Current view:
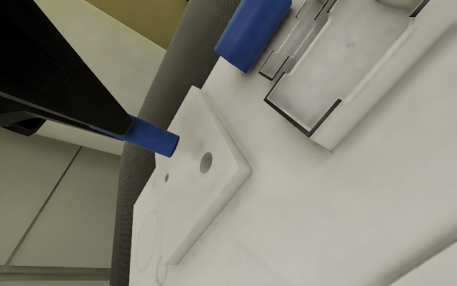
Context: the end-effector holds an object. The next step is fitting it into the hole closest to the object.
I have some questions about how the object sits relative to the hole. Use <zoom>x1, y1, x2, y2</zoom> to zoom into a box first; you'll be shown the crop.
<zoom>100, 100, 220, 220</zoom>
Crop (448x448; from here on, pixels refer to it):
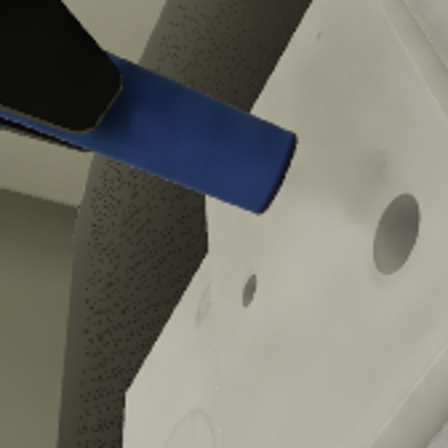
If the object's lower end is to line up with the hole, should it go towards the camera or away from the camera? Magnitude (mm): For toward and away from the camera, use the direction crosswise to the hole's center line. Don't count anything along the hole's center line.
away, 1.5 mm
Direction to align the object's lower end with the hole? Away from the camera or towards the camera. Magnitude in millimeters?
away, 1.5 mm
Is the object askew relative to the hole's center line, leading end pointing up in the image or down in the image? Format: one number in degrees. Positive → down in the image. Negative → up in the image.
5
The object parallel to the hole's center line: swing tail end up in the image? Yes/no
no
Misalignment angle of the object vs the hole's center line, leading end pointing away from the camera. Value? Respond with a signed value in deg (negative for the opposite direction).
-12
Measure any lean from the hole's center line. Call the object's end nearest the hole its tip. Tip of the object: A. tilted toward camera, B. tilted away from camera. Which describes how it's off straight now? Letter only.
A
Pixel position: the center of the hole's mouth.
(395, 233)
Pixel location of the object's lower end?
(279, 175)
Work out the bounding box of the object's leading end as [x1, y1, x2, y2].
[261, 134, 299, 216]
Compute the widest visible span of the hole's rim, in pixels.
84 px
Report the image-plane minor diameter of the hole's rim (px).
41 px
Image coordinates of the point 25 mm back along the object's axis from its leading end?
(138, 117)
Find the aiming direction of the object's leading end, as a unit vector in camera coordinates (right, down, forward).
[0.85, 0.39, 0.36]
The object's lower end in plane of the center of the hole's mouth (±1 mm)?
no
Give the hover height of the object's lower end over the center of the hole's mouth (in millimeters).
27.2 mm
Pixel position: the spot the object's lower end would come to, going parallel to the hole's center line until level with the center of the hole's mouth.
(404, 215)
